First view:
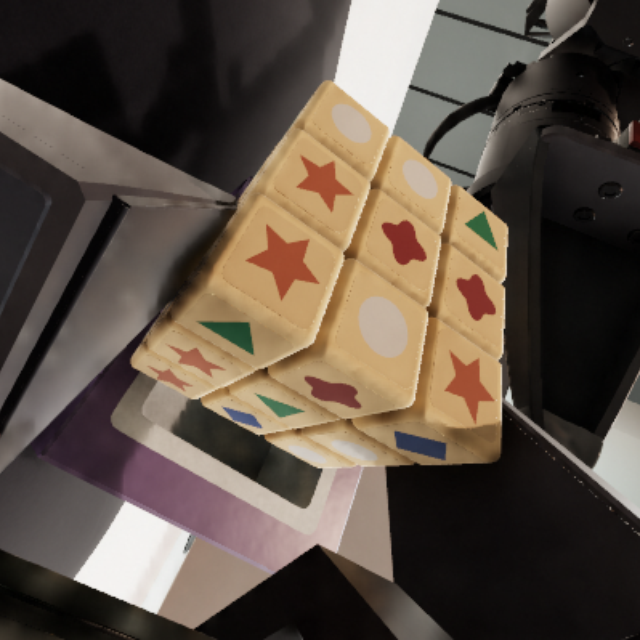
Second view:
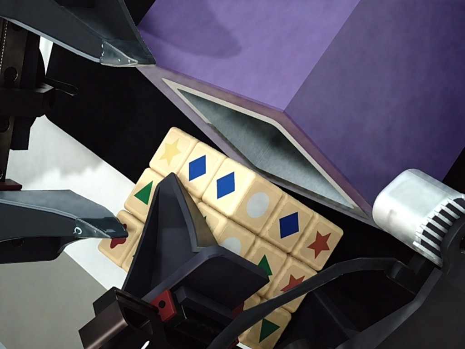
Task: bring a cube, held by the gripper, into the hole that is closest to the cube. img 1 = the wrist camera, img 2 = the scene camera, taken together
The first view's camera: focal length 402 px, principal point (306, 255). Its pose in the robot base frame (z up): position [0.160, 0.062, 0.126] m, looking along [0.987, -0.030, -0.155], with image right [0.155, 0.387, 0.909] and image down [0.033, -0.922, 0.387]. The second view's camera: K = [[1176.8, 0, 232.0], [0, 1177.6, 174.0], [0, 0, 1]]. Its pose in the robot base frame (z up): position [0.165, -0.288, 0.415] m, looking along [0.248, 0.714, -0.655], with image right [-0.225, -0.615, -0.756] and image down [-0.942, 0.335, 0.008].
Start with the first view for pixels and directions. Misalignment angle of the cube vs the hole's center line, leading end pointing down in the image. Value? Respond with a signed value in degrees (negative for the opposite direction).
9
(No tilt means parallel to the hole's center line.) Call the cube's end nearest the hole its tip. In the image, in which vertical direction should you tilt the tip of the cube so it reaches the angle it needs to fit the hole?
Up
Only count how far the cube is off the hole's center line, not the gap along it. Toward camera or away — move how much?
5 mm away from the camera.
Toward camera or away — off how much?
5 mm toward the camera.
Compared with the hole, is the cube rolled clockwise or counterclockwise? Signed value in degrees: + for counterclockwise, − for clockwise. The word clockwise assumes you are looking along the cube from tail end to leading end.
2
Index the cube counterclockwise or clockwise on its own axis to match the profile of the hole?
clockwise
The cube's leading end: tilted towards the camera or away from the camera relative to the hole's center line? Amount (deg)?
away, 4°
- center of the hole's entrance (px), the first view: (277, 369)
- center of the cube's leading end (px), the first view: (270, 327)
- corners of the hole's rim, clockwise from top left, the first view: (250, 241), (369, 341), (307, 513), (136, 412)
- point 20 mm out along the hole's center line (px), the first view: (315, 366)
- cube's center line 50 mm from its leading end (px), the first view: (377, 258)
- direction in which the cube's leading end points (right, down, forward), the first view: [-0.50, 0.41, 0.76]
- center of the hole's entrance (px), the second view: (264, 148)
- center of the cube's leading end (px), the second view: (258, 176)
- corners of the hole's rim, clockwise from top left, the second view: (174, 86), (275, 125), (356, 210), (256, 167)
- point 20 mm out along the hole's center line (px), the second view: (235, 190)
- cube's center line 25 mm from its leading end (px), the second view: (225, 231)
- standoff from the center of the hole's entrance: 8 mm
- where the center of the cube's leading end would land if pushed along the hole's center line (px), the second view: (270, 160)
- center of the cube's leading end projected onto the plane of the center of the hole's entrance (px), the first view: (257, 330)
